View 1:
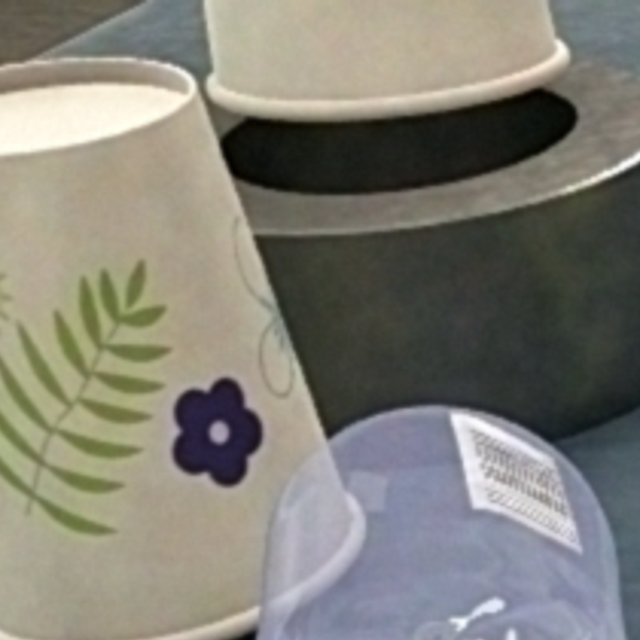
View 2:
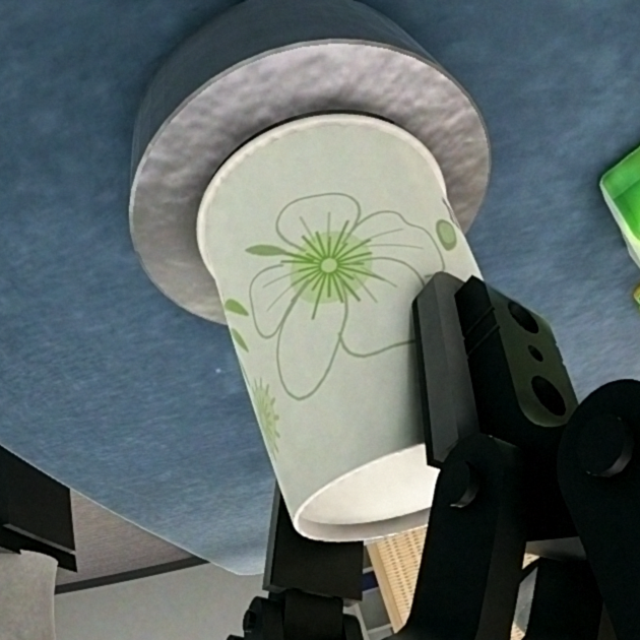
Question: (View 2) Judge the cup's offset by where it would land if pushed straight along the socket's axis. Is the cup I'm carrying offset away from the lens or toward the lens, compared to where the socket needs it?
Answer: It's offset toward the lens.

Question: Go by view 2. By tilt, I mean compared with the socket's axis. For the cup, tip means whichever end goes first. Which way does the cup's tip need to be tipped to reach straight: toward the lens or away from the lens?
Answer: Toward the lens, by 4°.

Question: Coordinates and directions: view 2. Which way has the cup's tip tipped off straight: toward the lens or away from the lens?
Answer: Away from the lens, by 4°.
